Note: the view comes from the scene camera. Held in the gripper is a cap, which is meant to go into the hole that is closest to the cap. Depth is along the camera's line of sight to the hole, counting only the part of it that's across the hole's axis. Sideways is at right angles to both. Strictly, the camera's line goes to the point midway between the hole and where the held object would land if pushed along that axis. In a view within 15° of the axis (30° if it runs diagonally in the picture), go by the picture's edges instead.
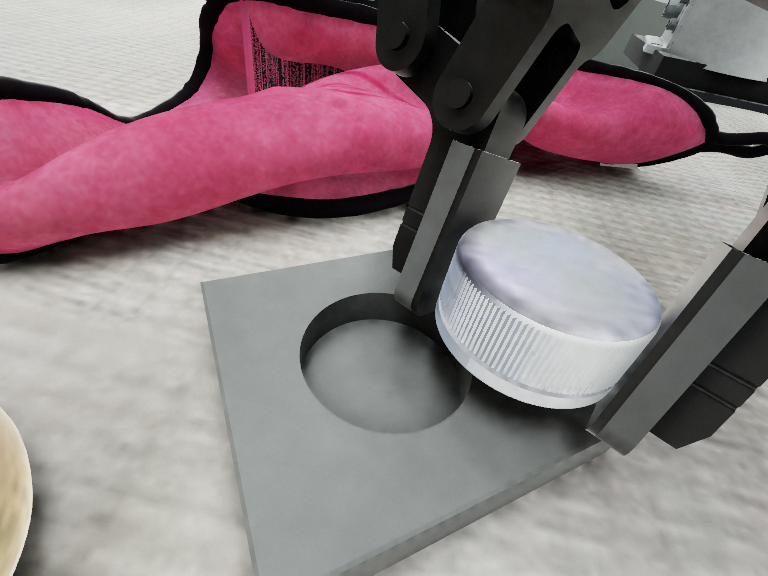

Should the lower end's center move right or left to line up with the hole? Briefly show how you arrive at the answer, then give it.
Lower end at (522, 331), hole at (387, 351)
Gap along the axis ≈ 12.0 mm
Pushed straight in, it lands at (504, 364)
Its miss has a component of 113.1 px right
Scale that way ≈ 4.26 px/mm
Offset = 113.1 / 4.26 = 26.5 mm
Final answer: Left

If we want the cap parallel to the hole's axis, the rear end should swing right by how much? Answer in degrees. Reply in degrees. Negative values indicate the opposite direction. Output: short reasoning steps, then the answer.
Lower end at (522, 331)
10 mm back along its center line: (541, 297)
If it were straight, that would be at (540, 299)
The difference has a component of 0.1 px right
At about 5.14 px/mm, that's 0.1 / 5.14 = 0.0 mm
Its rear end leans asin(0.0 / 10) = 0° that way
Final answer: 0

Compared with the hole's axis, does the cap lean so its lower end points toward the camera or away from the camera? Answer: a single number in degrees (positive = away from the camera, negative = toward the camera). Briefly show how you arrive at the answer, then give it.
If it were straight, the cap would be seen about 49° from end-on
It's seen about 53° from end-on
Its rear end leans 53 - 49 = 4° away from the camera, so its lower end points toward the camera
Final answer: -4

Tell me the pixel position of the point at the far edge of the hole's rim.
(416, 300)

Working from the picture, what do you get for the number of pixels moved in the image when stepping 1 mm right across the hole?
4.2
